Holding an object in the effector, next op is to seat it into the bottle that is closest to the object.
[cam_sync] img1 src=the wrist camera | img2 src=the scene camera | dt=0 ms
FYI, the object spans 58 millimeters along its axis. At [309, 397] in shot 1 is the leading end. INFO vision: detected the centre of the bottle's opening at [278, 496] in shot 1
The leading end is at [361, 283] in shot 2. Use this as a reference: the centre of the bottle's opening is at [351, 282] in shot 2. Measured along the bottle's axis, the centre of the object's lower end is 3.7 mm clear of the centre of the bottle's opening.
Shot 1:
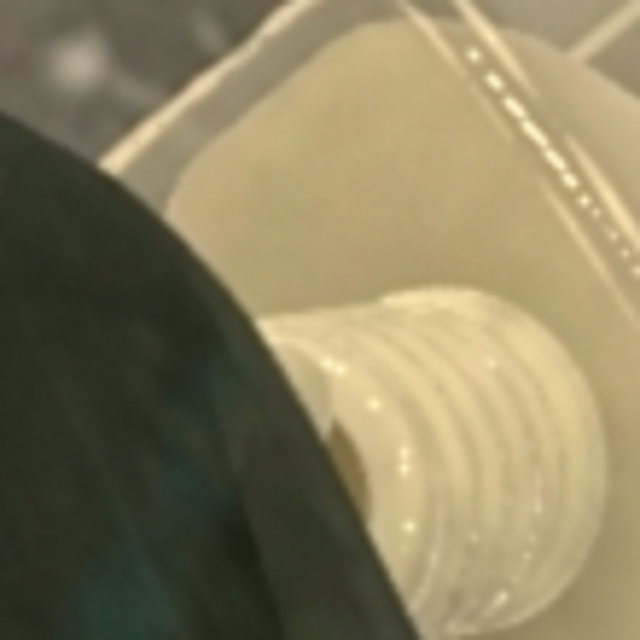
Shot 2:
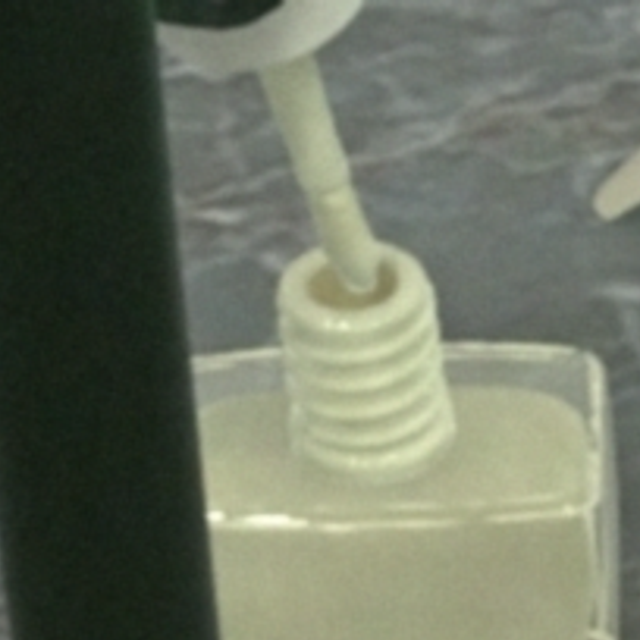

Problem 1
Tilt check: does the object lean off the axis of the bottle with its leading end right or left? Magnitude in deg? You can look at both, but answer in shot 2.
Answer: 9.7° right

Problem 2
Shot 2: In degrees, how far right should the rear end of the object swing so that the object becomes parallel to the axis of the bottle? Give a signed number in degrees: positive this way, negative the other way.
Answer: +9.7

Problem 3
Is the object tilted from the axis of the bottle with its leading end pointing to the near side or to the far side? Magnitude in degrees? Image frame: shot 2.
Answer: 1.2° to the near side

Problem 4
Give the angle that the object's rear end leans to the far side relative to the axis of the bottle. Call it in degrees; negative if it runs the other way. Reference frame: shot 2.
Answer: +1.2

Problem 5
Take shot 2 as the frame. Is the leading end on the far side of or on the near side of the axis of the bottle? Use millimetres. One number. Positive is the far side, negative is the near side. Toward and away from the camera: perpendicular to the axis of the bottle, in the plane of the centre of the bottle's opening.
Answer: -4.4

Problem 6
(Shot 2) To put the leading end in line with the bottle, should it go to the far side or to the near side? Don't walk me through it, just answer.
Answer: far side
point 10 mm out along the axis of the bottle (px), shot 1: [144, 516]
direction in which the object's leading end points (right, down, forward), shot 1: [0.36, -0.21, 0.91]
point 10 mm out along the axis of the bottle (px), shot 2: [339, 180]
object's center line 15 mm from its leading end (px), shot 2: [308, 129]
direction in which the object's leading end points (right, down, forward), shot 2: [0.26, 0.65, 0.71]
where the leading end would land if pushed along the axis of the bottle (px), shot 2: [365, 321]
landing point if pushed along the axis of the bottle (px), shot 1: [356, 393]

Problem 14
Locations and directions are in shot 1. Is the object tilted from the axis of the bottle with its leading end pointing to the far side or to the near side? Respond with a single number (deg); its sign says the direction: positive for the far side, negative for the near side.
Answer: +4.6
